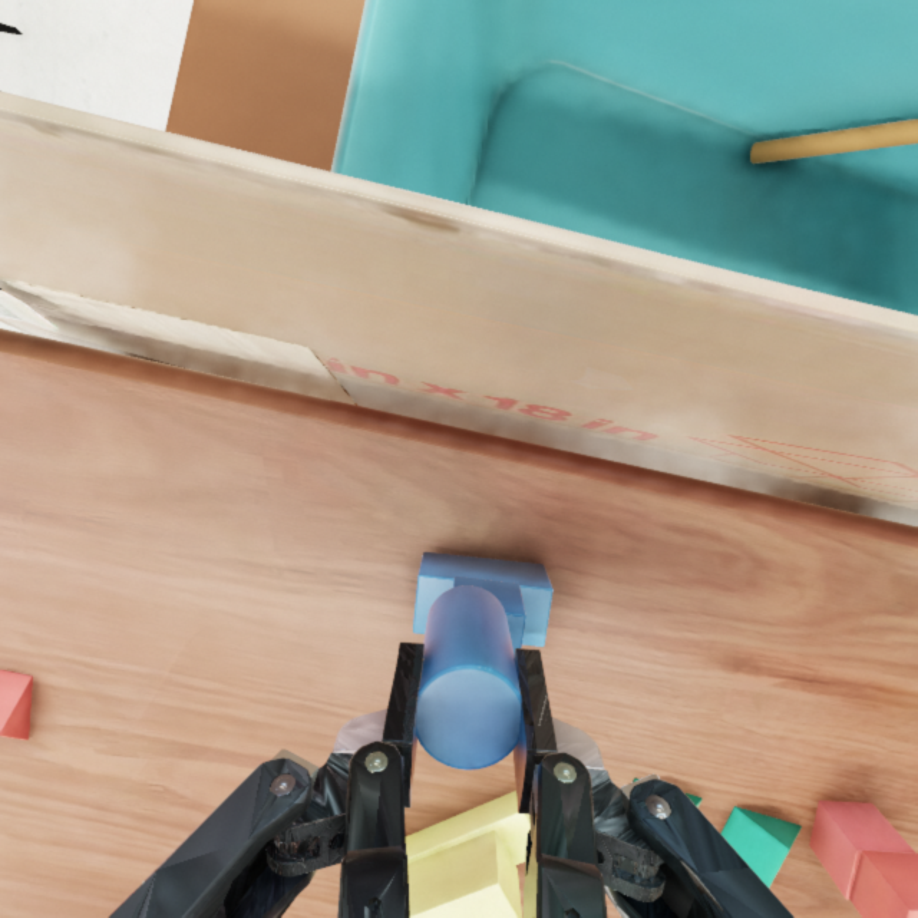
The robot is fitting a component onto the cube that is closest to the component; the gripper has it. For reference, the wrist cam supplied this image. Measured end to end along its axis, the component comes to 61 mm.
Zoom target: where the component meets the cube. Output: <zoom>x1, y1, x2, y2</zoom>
<zoom>340, 550, 660, 870</zoom>
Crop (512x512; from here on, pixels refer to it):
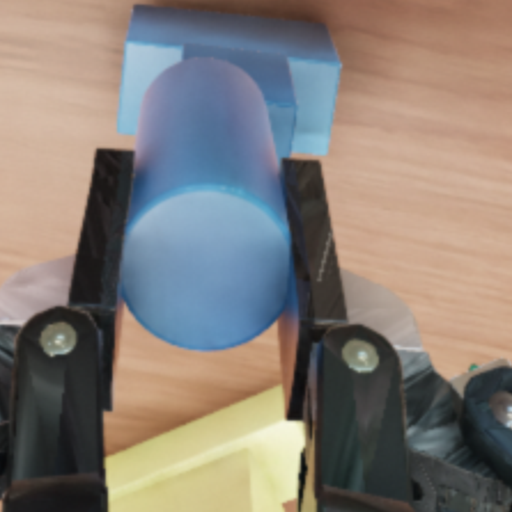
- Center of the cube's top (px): (231,154)
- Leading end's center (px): (203,117)
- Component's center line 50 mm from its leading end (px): (206,234)
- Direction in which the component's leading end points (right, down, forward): [0.01, -0.11, 0.99]
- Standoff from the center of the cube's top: 5.4 mm
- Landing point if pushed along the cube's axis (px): (203,105)
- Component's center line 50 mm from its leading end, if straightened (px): (203,258)
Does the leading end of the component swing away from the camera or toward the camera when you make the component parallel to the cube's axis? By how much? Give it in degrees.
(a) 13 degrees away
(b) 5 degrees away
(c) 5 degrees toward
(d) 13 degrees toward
c
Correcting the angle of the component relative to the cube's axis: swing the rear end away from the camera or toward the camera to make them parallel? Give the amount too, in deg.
Away, 5 degrees
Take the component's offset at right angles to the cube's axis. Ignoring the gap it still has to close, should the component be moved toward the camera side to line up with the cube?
No
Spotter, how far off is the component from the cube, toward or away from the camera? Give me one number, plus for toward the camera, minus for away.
+13.1 mm
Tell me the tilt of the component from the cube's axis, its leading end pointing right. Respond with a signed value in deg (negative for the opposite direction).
-1
